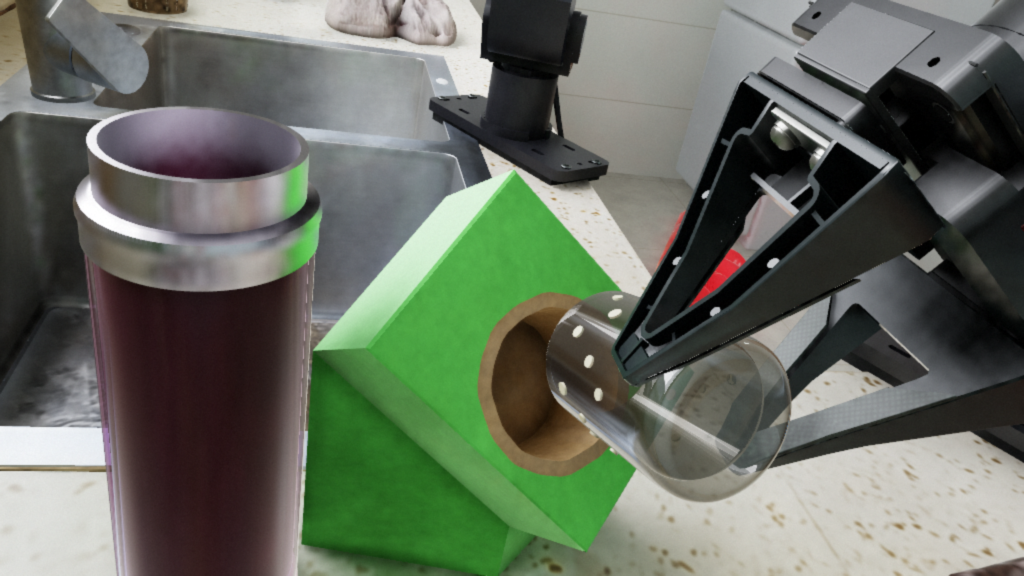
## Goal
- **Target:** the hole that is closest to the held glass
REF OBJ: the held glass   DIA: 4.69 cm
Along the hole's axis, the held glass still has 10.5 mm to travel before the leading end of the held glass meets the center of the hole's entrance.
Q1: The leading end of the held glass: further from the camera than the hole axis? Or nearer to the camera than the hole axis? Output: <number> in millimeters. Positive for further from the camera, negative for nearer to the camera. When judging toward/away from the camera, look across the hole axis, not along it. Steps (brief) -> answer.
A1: Leading end at [602, 354], hole at [558, 383]
Gap along the axis ≈ 10.5 mm
Pushed straight in, it lands at [583, 354]
Its miss has a component of 25.1 px further from the camera
Scale that way ≈ 2.46 px/mm
Offset = 25.1 / 2.46 = 10.2 mm
So: 10.2
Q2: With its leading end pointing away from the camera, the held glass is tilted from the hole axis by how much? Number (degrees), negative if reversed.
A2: 5
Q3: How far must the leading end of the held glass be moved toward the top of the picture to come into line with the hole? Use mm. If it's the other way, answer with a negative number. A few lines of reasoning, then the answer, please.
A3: Leading end at [602, 354], hole at [558, 383]
Gap along the axis ≈ 10.5 mm
Pushed straight in, it lands at [583, 354]
Its miss has a component of 29.2 px toward the top of the picture
Scale that way ≈ 3.02 px/mm
Offset = 29.2 / 3.02 = 9.7 mm
So: -9.7
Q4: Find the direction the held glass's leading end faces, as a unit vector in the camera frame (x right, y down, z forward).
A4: [-0.41, -0.21, 0.89]
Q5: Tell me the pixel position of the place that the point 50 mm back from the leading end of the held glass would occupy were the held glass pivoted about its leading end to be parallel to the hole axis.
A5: [715, 352]
